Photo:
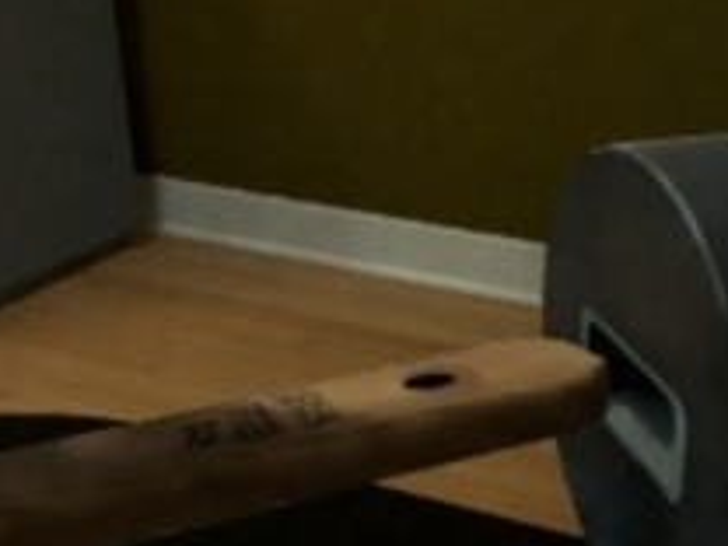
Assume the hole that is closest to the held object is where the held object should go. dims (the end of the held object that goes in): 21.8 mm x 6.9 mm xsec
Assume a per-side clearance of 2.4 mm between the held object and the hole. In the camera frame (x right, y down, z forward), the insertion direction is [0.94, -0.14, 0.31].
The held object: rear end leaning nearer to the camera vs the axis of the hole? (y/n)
Yes
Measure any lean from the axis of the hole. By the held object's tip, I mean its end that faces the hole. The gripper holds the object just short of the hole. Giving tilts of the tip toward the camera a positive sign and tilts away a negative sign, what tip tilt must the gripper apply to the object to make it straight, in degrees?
+5°
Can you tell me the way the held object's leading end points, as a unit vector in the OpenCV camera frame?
[0.90, -0.18, 0.39]
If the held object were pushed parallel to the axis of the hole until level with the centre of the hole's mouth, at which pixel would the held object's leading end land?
[625, 367]
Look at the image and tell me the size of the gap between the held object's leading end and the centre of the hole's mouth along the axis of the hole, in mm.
4 mm
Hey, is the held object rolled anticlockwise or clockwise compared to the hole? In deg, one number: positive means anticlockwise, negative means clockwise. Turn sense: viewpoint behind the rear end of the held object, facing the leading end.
+12
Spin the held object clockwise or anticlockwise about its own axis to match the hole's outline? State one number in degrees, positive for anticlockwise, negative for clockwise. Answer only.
-12
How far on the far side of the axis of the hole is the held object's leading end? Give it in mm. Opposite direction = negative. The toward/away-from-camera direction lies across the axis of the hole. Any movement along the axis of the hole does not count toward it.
-1
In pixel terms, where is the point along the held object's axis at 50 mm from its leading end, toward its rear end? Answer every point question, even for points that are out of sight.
[179, 461]
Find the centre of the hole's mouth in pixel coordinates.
[627, 399]
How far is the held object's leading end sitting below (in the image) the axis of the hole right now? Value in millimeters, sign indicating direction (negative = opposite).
-4
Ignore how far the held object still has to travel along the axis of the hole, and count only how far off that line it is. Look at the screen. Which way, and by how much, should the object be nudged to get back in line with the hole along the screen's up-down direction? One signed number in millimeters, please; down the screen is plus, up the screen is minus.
+4 mm
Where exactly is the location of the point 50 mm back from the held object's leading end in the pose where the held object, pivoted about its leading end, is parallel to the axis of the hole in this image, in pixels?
[171, 437]
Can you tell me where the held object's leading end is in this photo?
[593, 372]
